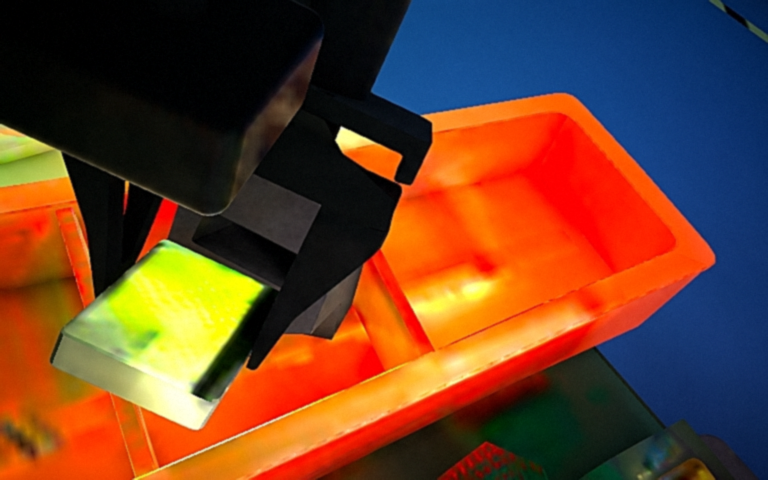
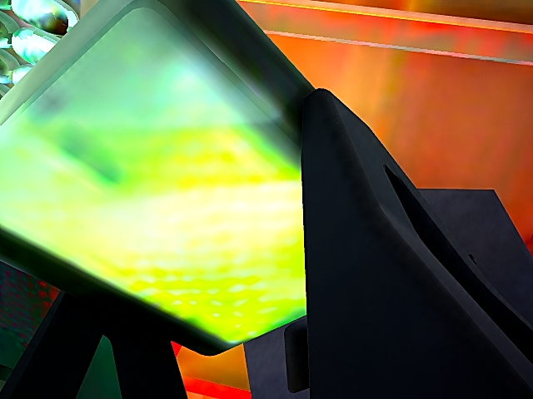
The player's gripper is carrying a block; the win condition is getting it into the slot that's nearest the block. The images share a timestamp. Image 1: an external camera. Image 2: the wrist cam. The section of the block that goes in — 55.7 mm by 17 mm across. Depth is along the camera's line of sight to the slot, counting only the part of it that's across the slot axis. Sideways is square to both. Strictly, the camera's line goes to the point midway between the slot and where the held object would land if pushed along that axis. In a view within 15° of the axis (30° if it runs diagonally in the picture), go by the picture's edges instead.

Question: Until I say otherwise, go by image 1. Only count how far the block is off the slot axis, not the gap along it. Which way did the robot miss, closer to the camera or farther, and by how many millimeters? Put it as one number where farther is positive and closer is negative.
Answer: -0.8 mm
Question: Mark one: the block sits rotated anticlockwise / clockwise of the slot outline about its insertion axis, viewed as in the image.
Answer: clockwise
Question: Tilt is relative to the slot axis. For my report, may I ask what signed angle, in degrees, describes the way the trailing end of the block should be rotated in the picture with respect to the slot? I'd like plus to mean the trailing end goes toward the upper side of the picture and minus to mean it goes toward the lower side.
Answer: +12.6°
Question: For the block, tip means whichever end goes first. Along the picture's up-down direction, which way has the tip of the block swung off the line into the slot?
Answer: Upward
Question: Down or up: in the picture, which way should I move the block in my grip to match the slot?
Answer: up
